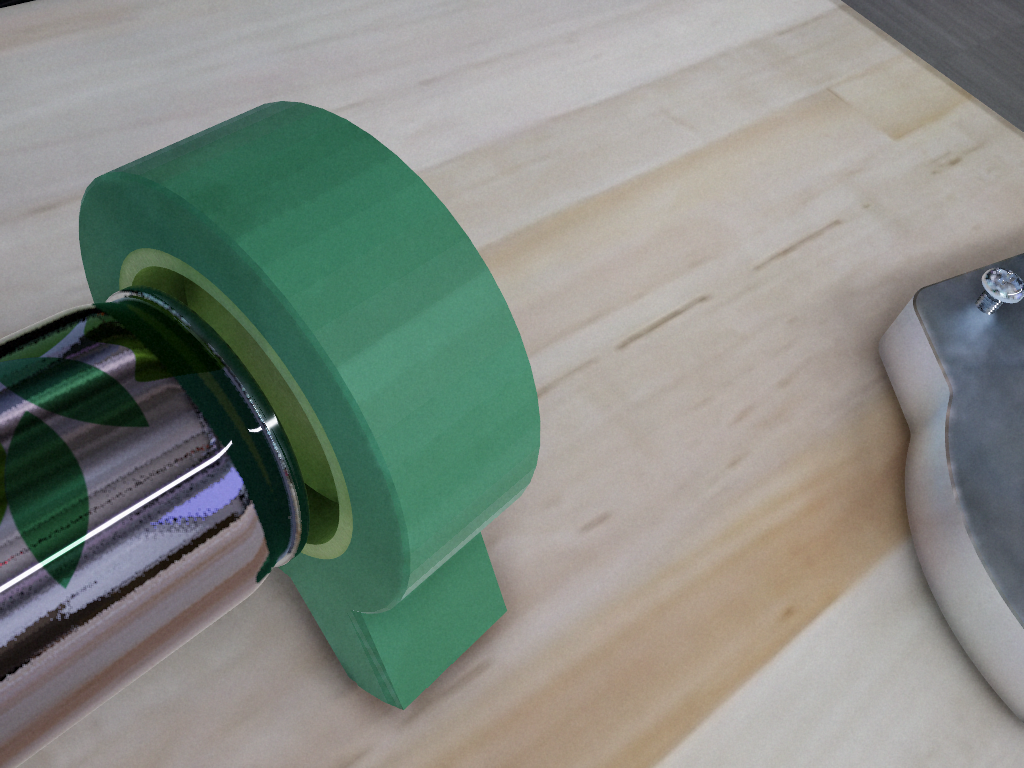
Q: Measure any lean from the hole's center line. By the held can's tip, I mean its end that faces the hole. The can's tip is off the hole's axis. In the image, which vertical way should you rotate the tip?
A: Up

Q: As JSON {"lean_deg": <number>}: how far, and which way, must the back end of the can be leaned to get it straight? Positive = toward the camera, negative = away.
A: {"lean_deg": -4.1}

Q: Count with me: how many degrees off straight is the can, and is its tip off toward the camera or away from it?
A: 4.1 degrees, away from the camera.

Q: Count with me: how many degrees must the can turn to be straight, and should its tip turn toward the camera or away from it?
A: 4.1 degrees, toward the camera.
